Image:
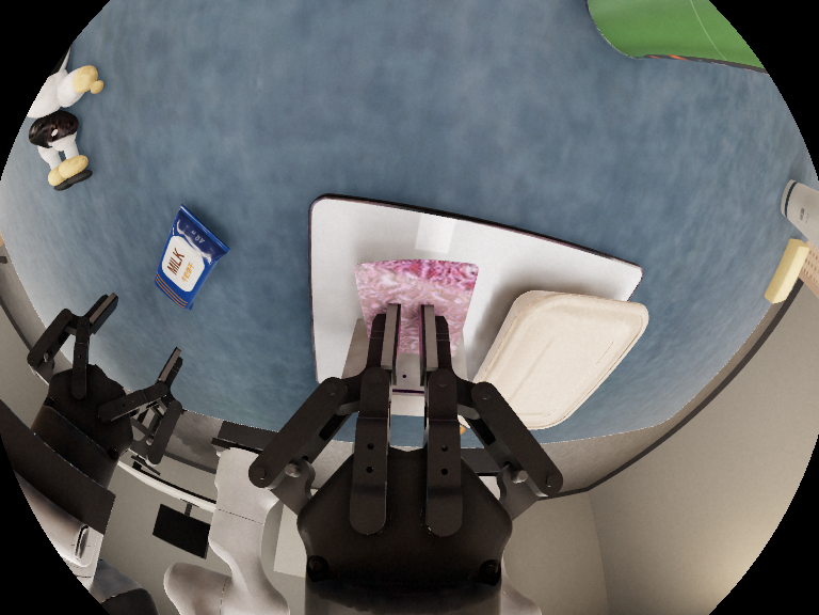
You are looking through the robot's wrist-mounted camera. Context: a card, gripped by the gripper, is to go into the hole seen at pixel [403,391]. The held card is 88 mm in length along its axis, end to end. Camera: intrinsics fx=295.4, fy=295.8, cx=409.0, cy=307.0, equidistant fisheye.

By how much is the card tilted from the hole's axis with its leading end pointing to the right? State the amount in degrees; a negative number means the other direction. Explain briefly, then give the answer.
Leading end at (413, 354)
50 mm back along its center line: (415, 311)
If it were straight, that would be at (415, 296)
The difference has a component of 0.4 px to the left
At about 1.81 px/mm, that's 0.4 / 1.81 = 0.2 mm
Its rear end leans asin(0.2 / 50) = 0° that way
Answer: 0
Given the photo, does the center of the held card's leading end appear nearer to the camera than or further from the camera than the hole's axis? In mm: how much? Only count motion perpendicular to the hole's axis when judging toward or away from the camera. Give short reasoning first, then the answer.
Leading end at (413, 354), hole at (403, 391)
Gap along the axis ≈ 21.1 mm
Pushed straight in, it lands at (412, 372)
Its miss has a component of 18.3 px further from the camera
Scale that way ≈ 1.13 px/mm
Offset = 18.3 / 1.13 = 16.2 mm
Answer: further, 16.2 mm
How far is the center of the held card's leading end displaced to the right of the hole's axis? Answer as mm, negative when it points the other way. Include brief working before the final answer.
Leading end at (413, 354), hole at (403, 391)
Gap along the axis ≈ 21.1 mm
Pushed straight in, it lands at (412, 372)
Its miss has a component of 9.1 px to the right
Scale that way ≈ 1.4 px/mm
Offset = 9.1 / 1.4 = 6.5 mm
Answer: 6.5
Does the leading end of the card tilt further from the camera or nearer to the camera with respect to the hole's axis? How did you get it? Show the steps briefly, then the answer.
Leading end at (413, 354)
50 mm back along its center line: (415, 311)
If it were straight, that would be at (415, 296)
The difference has a component of 13.3 px nearer to the camera
At about 1.15 px/mm, that's 13.3 / 1.15 = 11.6 mm
Its rear end leans asin(11.6 / 50) = 13° that way, so its leading end points further from the camera
Answer: further
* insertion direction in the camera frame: [-0.02, 0.77, 0.64]
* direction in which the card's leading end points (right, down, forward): [-0.01, 0.60, 0.80]
